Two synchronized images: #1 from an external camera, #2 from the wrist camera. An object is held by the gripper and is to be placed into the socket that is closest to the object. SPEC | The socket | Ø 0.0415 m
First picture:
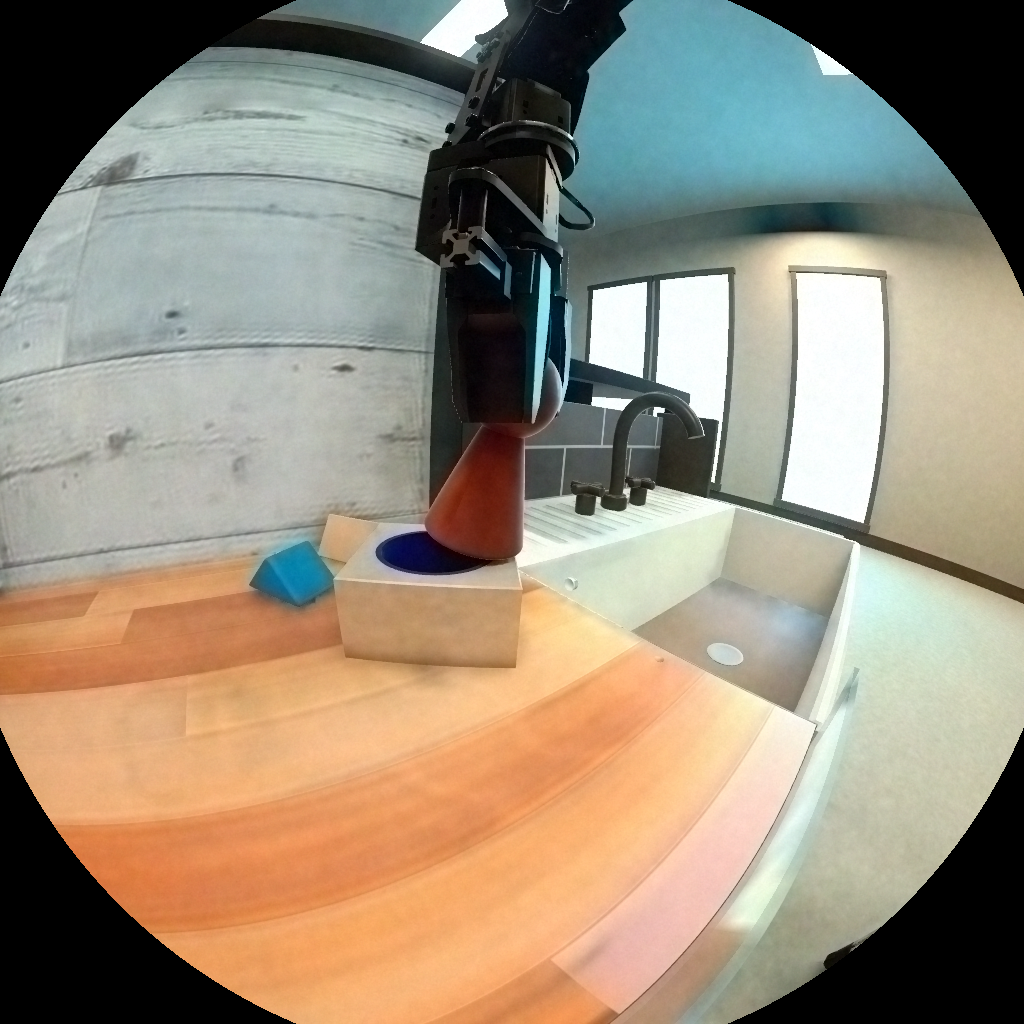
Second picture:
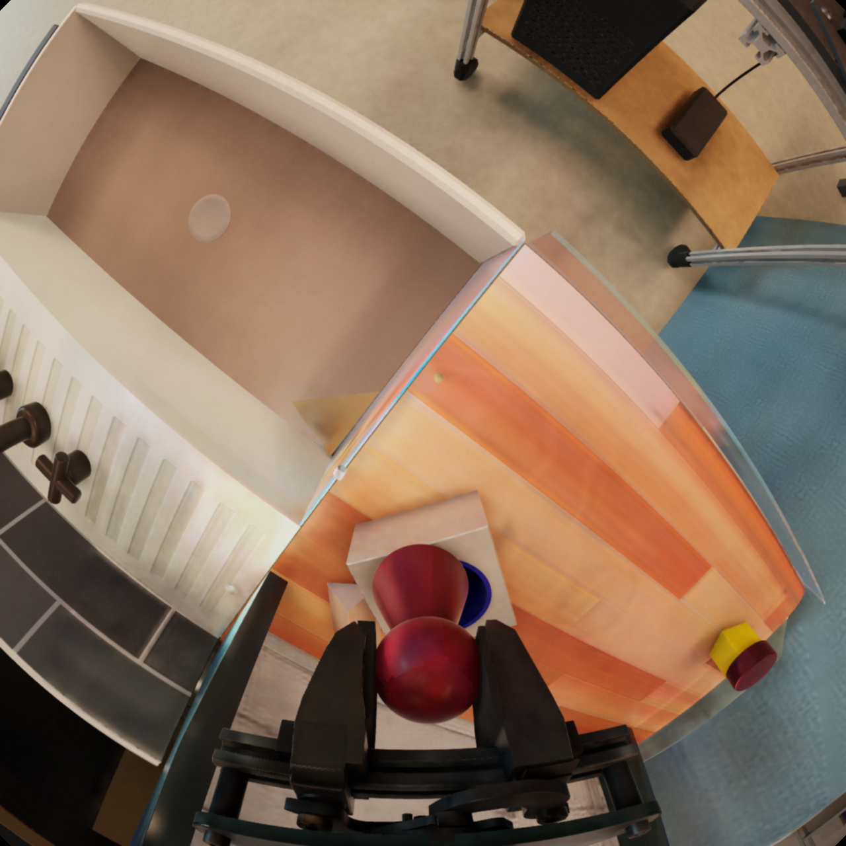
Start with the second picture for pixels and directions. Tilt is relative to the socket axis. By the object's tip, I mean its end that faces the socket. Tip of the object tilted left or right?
Left
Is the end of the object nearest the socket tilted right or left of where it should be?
left
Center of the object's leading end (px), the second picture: [420, 587]
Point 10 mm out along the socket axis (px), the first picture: [435, 524]
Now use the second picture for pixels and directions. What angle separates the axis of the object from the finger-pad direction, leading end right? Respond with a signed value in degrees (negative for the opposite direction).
0
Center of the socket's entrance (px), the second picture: [439, 599]
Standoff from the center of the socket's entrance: 5.3 mm
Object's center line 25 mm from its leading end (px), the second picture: [422, 617]
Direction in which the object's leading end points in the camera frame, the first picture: [-0.29, 0.90, 0.33]
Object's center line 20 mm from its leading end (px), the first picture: [487, 486]
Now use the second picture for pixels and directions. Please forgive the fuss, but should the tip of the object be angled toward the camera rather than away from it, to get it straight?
Yes
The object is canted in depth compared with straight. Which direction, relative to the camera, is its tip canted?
Away from the camera
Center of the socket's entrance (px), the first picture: [435, 549]
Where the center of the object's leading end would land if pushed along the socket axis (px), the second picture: [420, 578]
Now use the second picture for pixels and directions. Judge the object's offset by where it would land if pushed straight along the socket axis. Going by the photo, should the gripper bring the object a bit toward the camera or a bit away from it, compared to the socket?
A bit away from the camera, 12.4 mm.
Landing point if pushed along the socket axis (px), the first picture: [472, 547]
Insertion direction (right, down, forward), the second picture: [-0.02, -0.30, 0.95]
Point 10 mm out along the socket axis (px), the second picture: [440, 615]
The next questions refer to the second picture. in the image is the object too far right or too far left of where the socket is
too far left
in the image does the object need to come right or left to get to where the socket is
right
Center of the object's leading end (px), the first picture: [473, 534]
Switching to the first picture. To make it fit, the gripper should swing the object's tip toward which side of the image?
Right
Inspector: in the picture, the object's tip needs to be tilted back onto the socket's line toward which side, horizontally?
Right
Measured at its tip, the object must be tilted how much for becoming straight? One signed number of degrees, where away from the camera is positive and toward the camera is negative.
-7°
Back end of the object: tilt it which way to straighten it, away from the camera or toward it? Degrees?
Away from the camera, 7°
